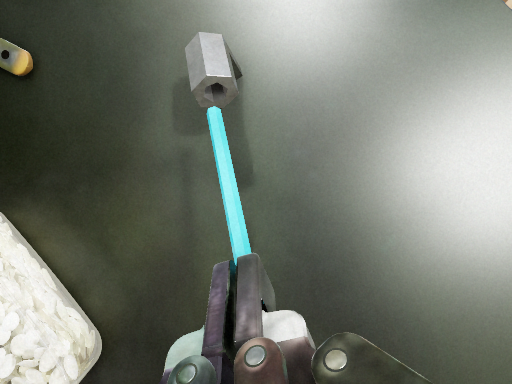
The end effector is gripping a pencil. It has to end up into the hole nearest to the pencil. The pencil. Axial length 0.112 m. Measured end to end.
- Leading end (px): (213, 111)
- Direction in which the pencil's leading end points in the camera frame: [-0.19, -0.83, 0.53]
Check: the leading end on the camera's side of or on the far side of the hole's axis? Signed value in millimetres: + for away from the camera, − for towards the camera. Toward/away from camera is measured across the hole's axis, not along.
-4.7
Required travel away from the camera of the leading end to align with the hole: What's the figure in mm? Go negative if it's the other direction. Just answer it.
4.7
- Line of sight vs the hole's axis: 43°
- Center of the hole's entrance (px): (215, 92)
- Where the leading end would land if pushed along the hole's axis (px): (209, 86)
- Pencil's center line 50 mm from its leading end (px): (228, 196)
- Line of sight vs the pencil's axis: 45°
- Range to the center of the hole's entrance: 20.9 cm
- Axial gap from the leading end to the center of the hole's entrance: 17.8 mm
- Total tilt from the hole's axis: 1°
